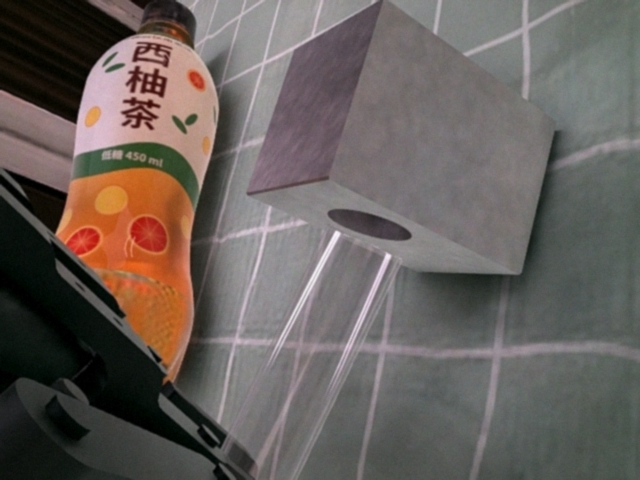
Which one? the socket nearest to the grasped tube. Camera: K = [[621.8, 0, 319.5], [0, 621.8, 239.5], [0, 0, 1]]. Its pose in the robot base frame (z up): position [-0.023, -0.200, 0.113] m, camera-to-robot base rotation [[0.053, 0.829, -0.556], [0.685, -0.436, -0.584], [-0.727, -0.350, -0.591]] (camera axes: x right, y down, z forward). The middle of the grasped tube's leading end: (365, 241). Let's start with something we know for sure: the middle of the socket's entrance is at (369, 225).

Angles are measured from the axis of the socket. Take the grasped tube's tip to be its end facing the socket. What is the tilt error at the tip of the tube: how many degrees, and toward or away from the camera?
14° toward the camera
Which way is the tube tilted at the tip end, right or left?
Right
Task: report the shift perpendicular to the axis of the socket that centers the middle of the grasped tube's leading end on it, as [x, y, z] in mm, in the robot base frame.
[0.1, 0.3, 0.4]
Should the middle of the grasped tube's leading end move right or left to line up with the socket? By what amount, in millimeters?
left, 0.1 mm
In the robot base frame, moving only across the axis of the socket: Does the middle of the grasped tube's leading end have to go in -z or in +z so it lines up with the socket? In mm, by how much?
+z, 0.4 mm
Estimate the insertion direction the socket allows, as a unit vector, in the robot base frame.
[-0.87, 0.48, 0.00]
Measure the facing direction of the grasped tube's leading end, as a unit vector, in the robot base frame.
[-0.70, 0.72, 0.04]
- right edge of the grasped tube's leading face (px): (403, 259)
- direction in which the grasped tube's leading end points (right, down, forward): [0.43, -0.90, -0.05]
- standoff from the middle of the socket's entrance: 3.9 mm
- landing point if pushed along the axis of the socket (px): (369, 226)
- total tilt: 17°
